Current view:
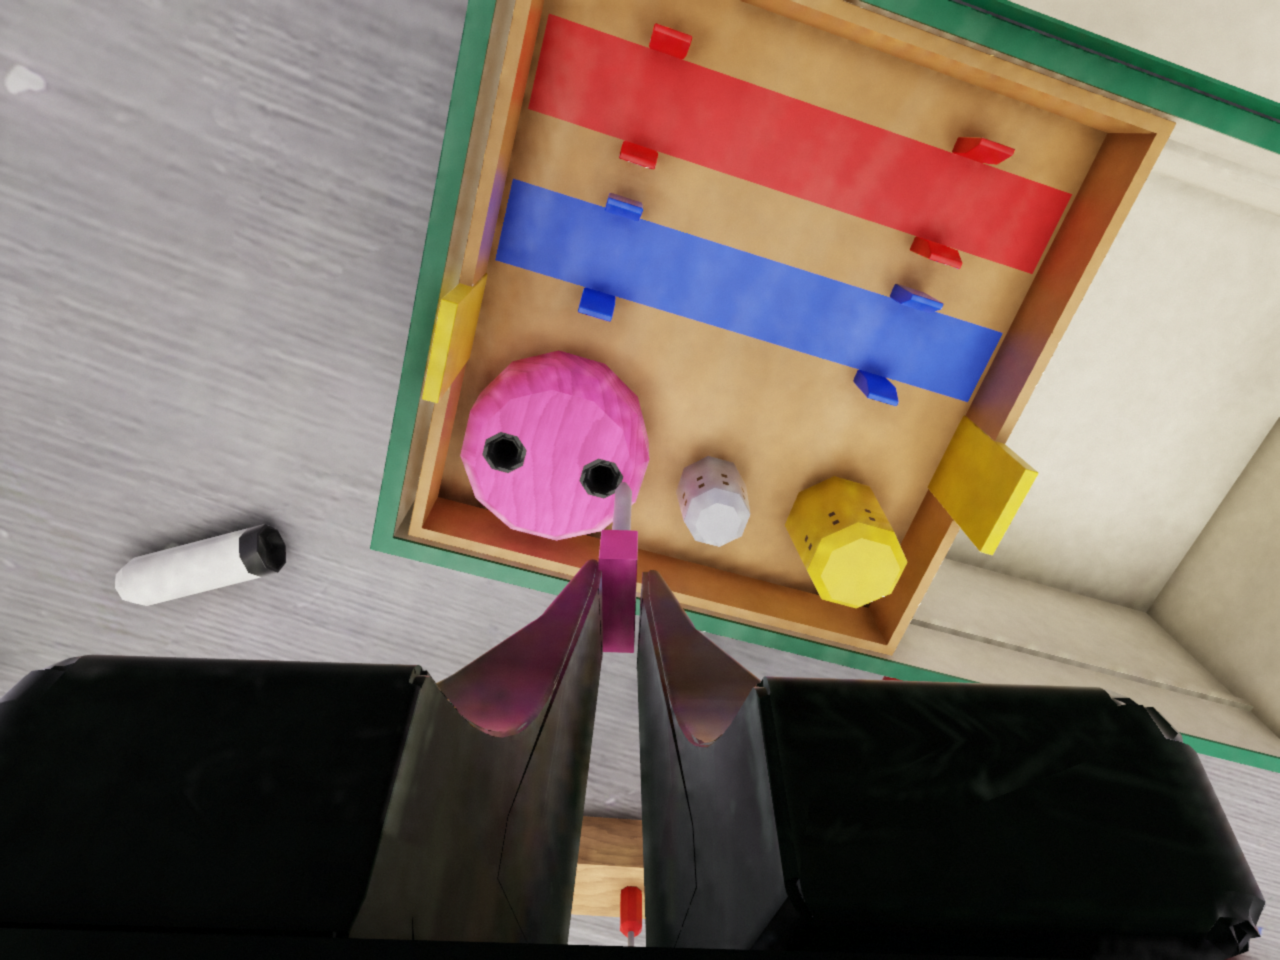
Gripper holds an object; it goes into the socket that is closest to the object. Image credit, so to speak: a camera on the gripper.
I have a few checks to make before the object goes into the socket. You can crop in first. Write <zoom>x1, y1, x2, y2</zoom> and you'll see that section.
<zoom>570, 410, 690, 530</zoom>
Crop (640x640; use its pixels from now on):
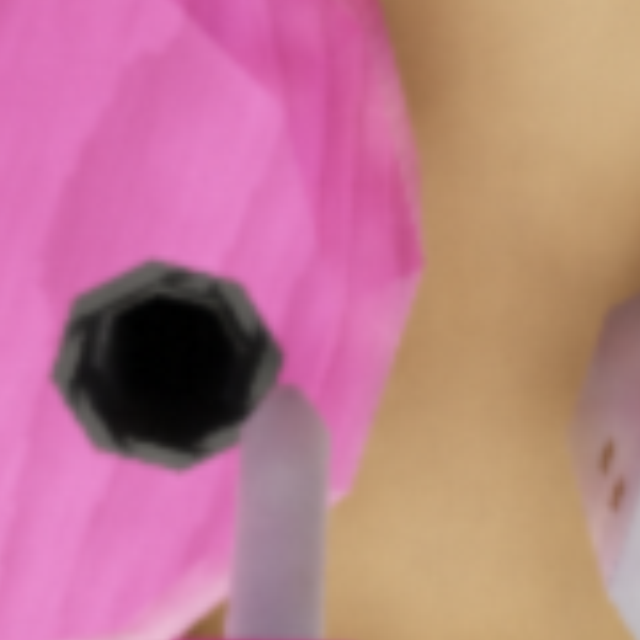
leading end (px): [288, 397]
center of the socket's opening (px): [167, 366]
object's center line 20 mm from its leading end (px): [274, 631]
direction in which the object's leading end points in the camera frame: [0.01, -0.47, 0.88]
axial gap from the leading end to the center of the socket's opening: 1.9 mm
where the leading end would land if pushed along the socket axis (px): [288, 379]
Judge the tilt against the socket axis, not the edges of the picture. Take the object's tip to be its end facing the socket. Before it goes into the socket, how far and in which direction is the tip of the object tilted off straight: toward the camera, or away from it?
4° toward the camera
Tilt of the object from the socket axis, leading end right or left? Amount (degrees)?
right, 1 degree
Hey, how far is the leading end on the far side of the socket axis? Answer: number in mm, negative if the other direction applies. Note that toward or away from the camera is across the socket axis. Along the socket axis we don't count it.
+0.3
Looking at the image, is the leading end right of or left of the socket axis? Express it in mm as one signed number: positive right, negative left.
+5.5
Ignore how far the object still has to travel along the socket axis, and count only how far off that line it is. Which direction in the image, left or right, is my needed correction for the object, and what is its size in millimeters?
Left, 5.5 mm
